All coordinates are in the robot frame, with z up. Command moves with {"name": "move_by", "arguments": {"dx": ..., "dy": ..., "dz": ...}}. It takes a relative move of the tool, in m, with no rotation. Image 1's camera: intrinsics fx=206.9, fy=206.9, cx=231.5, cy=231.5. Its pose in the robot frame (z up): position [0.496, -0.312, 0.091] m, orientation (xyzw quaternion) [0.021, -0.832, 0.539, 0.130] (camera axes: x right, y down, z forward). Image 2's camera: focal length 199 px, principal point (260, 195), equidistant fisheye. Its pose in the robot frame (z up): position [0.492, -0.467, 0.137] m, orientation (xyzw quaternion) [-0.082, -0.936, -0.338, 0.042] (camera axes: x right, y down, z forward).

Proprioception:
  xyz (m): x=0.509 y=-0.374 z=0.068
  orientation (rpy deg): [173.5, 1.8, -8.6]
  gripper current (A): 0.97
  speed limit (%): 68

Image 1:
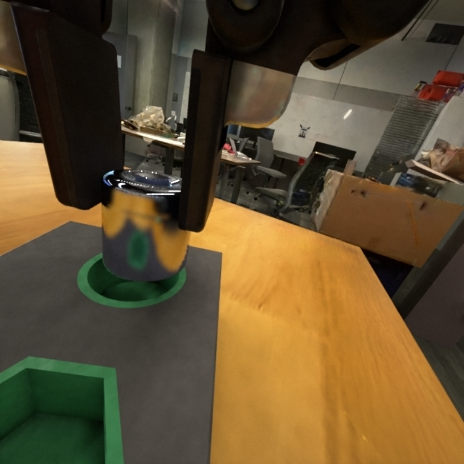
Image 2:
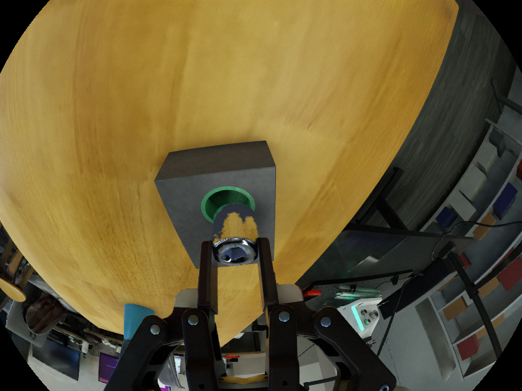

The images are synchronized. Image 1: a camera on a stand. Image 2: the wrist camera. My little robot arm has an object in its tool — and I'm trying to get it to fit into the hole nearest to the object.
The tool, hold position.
{"name": "move_by", "arguments": {"dx": 0.000, "dy": 0.000, "dz": 0.000}}
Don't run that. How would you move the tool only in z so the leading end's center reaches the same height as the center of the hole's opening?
{"name": "move_by", "arguments": {"dx": 0.000, "dy": 0.000, "dz": -0.008}}
